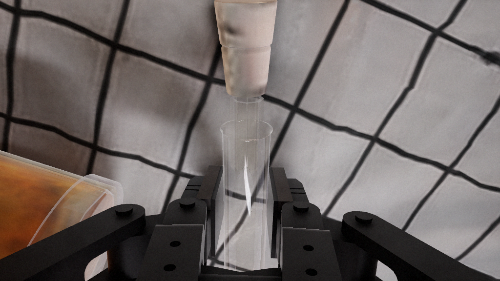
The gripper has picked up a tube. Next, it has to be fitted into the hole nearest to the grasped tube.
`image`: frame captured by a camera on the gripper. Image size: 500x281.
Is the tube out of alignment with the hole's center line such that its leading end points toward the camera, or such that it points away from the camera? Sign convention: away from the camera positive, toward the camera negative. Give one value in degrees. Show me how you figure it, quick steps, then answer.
Leading end at (247, 98)
50 mm back along its center line: (245, 207)
If it were straight, that would be at (247, 205)
The difference has a component of 1.6 px toward the camera
At about 1.37 px/mm, that's 1.6 / 1.37 = 1.2 mm
Its tail end leans asin(1.2 / 50) = 1° that way, so its leading end points away from the camera
Answer: 1

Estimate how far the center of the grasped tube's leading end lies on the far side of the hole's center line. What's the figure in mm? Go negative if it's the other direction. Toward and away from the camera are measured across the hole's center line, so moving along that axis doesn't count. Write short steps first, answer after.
Leading end at (247, 98), hole at (246, 91)
Gap along the axis ≈ 3.2 mm
Pushed straight in, it lands at (247, 90)
Its miss has a component of 1.3 px away from the camera
Scale that way ≈ 0.83 px/mm
Offset = 1.3 / 0.83 = 1.6 mm
Answer: 1.6

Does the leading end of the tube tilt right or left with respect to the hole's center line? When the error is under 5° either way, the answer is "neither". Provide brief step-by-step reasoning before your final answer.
Leading end at (247, 98)
50 mm back along its center line: (245, 207)
If it were straight, that would be at (247, 205)
The difference has a component of 2.5 px left
At about 2.27 px/mm, that's 2.5 / 2.27 = 1.1 mm
Its tail end leans asin(1.1 / 50) = 1° that way, so its leading end points right
Answer: neither
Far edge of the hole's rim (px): (246, 86)
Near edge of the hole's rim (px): (246, 97)
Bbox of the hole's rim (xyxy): [228, 86, 264, 97]
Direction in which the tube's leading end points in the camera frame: [0.02, -0.91, -0.42]
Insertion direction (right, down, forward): [0.00, -0.90, -0.44]
